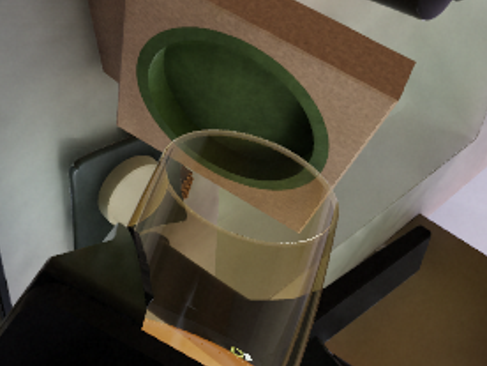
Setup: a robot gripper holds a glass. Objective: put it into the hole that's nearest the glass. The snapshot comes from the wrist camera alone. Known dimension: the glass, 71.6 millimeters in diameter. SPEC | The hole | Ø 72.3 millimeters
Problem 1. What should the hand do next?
Tilt the glass's back end 9 degrees left and 3 degrees away from the camera, pivoting on its leading end. Move the glass 22.5 mm left and 12.6 mm toward the camera. Then slide it straight in.
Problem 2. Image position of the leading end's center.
(246, 192)
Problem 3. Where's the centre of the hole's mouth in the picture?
(226, 116)
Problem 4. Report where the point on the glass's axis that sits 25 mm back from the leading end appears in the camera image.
(226, 247)
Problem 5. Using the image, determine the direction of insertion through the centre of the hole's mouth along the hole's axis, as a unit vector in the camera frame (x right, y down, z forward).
[0.48, -0.65, 0.59]
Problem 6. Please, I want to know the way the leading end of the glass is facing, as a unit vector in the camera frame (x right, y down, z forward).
[0.33, -0.70, 0.64]
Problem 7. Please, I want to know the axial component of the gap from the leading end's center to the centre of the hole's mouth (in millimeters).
15.9 mm
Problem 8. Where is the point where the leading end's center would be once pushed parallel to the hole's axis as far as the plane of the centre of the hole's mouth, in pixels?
(264, 162)
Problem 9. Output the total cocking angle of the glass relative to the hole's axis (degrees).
10 degrees
